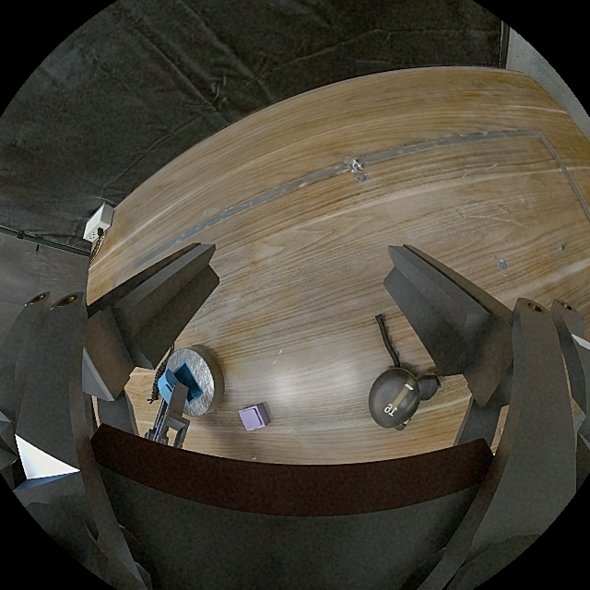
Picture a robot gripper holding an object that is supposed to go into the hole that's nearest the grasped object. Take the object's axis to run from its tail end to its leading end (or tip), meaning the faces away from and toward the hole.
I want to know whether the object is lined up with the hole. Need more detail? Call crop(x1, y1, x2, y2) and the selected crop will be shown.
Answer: crop(130, 320, 230, 420)
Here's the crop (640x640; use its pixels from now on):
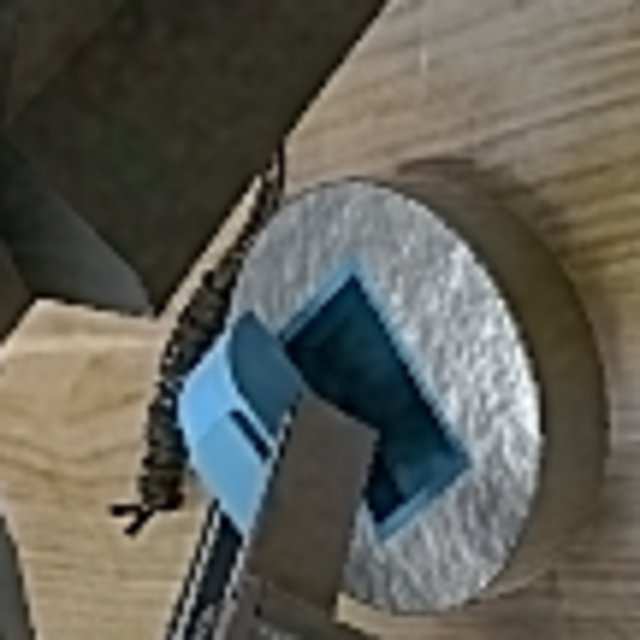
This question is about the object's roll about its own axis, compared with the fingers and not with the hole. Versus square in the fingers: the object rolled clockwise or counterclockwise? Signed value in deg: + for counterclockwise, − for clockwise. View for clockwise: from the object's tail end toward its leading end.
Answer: -2
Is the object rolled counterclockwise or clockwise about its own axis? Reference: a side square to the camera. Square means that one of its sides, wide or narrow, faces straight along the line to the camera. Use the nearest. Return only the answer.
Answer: Counterclockwise
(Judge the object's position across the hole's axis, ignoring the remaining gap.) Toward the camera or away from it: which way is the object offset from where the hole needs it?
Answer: Away
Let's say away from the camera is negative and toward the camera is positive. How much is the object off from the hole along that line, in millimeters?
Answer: -17.8 mm
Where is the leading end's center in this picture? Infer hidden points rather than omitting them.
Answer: (282, 415)
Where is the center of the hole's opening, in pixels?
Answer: (365, 401)
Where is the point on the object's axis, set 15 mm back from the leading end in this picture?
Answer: (242, 438)
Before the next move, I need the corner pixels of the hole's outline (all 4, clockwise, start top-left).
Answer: (355, 271), (460, 456), (378, 527), (281, 349)
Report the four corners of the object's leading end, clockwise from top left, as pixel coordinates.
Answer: (252, 307), (370, 467), (314, 516), (203, 364)
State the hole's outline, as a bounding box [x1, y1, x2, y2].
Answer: [281, 271, 460, 527]
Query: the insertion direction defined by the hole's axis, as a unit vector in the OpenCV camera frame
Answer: [0.33, 0.16, 0.93]
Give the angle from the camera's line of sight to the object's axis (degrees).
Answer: 53
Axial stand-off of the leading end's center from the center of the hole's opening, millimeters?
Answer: 12.7 mm
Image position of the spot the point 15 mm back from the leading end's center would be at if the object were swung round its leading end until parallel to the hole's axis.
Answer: (237, 422)
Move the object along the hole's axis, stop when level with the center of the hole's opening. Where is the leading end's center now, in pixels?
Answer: (319, 408)
